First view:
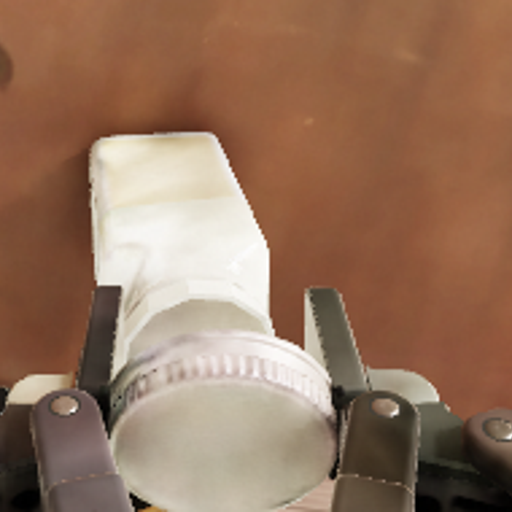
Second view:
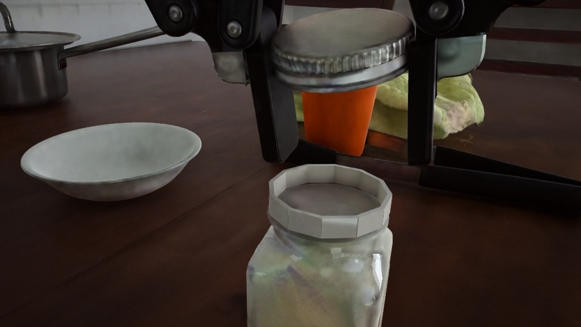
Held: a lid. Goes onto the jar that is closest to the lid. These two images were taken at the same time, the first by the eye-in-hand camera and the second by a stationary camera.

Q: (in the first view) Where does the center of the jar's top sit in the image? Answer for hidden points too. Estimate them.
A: (200,365)
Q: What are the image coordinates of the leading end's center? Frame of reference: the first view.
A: (219,408)
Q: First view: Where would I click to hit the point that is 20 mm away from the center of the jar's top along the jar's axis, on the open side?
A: (213,418)
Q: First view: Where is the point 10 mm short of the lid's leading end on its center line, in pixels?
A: (223,453)
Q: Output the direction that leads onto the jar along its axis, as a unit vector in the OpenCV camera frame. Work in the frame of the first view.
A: [-0.09, -0.33, 0.94]
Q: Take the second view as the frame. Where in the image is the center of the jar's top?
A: (329,187)
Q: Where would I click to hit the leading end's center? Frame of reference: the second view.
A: (342,61)
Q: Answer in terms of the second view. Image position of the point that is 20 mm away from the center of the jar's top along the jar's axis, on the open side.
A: (333,126)
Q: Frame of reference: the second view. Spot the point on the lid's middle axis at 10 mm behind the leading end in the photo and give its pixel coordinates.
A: (339,29)
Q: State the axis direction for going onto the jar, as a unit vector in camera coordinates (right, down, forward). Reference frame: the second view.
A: [-0.02, 0.92, 0.39]
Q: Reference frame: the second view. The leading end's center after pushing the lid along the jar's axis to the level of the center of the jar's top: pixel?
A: (334,168)
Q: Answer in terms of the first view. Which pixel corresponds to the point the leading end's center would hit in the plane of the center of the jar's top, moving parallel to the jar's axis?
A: (193,309)
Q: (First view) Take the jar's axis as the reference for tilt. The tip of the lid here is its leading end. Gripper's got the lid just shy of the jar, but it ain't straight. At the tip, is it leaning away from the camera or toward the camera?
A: Toward
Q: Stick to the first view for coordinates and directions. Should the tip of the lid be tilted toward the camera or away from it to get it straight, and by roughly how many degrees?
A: Away from the camera, 14°
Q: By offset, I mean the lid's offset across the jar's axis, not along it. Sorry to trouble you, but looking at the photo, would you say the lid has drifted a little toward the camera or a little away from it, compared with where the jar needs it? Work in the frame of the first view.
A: toward
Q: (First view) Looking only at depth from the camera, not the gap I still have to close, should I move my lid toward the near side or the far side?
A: Toward the far side.
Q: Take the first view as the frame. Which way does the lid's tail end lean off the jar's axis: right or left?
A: left
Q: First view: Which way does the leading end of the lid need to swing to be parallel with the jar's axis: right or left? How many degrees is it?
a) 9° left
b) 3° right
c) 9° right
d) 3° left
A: a
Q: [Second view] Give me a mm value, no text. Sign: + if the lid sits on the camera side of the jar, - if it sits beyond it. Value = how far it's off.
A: -14.9
